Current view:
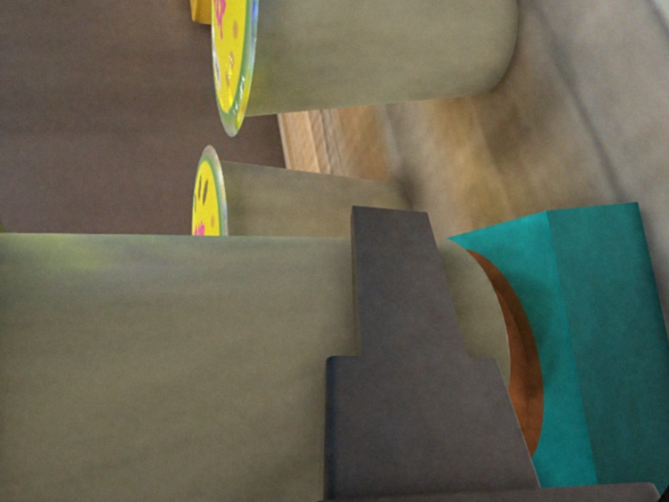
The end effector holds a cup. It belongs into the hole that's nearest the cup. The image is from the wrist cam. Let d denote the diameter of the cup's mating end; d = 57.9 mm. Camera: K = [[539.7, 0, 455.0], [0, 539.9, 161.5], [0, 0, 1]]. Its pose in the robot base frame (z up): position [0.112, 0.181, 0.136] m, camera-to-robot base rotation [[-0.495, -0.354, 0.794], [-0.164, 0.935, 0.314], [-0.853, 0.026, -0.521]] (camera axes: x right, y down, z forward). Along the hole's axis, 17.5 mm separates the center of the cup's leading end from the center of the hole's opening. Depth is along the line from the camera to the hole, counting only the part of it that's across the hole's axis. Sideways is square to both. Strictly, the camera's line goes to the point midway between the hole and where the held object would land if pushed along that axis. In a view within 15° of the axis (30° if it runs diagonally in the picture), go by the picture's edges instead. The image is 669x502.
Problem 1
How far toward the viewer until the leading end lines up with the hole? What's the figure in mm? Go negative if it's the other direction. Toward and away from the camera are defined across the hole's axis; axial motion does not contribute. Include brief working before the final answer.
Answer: Leading end at (457, 332), hole at (472, 357)
Gap along the axis ≈ 17.5 mm
Pushed straight in, it lands at (506, 321)
Its miss has a component of 41.1 px toward the viewer
Scale that way ≈ 1.67 px/mm
Offset = 41.1 / 1.67 = 24.6 mm
So: -24.6
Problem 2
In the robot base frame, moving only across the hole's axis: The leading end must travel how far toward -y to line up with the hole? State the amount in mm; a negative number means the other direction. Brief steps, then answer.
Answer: Move toward the bottom of the picture ≈ 8.4 mm, along [-0.69, 0.73, 0.00]
Move away from the viewer ≈ 24.7 mm, along [0.73, 0.69, 0.00]
y: 8.4 × 0.73 + 24.7 × 0.69 = 23.2 mm
So: -23.2
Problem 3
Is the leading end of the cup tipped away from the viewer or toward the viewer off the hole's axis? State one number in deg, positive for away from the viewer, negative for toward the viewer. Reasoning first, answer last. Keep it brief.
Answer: If it were straight, the cup would be seen about 61° from end-on
It's seen about 62° from end-on
Its tail end leans 62 - 61 = 1° away from the viewer, so its leading end points toward the viewer
So: -1
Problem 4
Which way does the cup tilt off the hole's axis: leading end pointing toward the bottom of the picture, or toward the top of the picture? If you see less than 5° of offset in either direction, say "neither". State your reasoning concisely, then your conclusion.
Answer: Leading end at (457, 332)
50 mm back along its center line: (280, 374)
If it were straight, that would be at (280, 371)
The difference has a component of 2.9 px toward the bottom of the picture
At about 4.37 px/mm, that's 2.9 / 4.37 = 0.7 mm
Its tail end leans asin(0.7 / 50) = 1° that way, so its leading end points toward the top of the picture
So: neither
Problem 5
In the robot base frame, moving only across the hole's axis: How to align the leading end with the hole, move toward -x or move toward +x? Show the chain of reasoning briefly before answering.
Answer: Move toward the bottom of the picture ≈ 8.4 mm, along [-0.69, 0.73, 0.00]
Move away from the viewer ≈ 24.7 mm, along [0.73, 0.69, 0.00]
x: 8.4 × -0.69 + 24.7 × 0.73 = 12.2 mm
So: +x
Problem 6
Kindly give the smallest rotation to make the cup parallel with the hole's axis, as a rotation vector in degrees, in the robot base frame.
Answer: [1, 0, 0]
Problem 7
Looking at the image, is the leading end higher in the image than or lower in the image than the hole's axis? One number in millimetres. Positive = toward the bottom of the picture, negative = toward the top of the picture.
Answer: -8.4
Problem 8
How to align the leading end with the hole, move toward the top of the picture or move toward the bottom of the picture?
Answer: down
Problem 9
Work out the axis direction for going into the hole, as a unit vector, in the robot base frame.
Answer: [0.00, 0.00, -1.00]
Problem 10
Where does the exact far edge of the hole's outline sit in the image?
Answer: (432, 365)
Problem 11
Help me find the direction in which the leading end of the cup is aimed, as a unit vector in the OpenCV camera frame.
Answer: [0.86, -0.05, 0.51]
